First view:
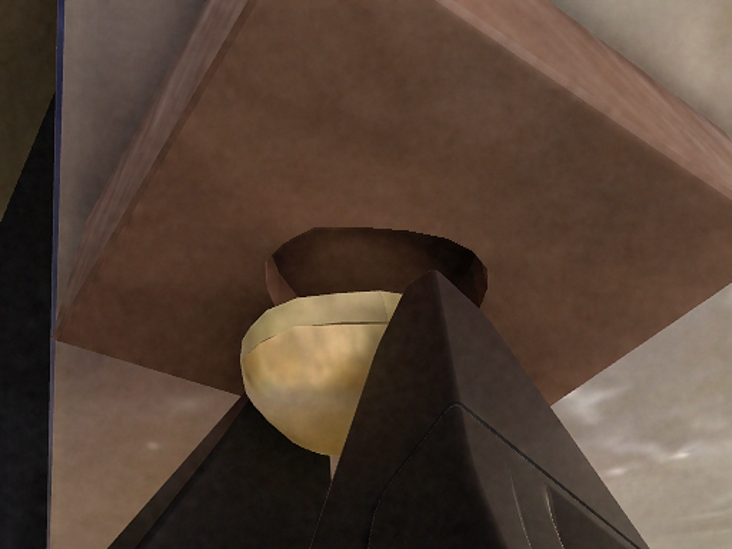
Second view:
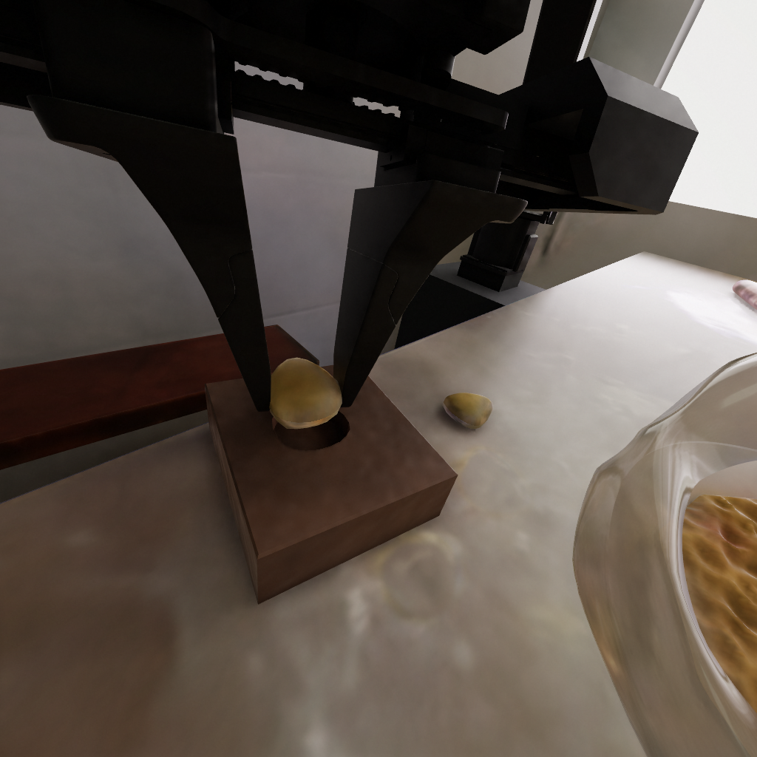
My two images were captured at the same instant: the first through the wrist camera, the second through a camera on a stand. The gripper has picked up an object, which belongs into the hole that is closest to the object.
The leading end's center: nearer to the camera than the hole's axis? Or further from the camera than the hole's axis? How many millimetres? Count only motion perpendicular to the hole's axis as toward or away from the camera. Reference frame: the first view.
0.4 mm further
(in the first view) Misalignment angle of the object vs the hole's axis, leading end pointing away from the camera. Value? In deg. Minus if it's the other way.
-6
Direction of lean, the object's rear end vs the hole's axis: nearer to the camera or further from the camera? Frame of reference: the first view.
Further
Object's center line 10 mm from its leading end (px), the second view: (302, 381)
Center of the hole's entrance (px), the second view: (308, 419)
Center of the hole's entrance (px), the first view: (372, 297)
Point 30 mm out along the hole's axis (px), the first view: (395, 516)
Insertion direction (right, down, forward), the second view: [-0.18, 0.82, 0.54]
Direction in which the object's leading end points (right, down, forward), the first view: [-0.15, -0.78, 0.61]
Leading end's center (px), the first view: (346, 341)
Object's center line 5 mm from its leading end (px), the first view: (352, 375)
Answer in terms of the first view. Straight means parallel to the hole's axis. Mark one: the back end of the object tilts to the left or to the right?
right
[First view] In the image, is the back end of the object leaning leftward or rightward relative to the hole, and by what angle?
Rightward, 5°
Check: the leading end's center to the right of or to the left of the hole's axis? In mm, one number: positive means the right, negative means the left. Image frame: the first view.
-3.8
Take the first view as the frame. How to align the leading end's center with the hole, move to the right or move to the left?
Right
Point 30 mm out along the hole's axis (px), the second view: (315, 347)
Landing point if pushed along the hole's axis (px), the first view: (343, 301)
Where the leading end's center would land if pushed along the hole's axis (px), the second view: (299, 416)
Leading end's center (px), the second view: (300, 402)
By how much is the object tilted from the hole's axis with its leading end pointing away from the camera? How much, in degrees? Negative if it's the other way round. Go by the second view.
7
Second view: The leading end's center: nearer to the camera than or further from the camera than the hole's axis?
Further
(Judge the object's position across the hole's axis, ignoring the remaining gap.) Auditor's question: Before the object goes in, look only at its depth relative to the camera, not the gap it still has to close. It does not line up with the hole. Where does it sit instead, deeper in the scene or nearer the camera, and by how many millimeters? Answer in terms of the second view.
Deeper in the scene, 1.5 mm
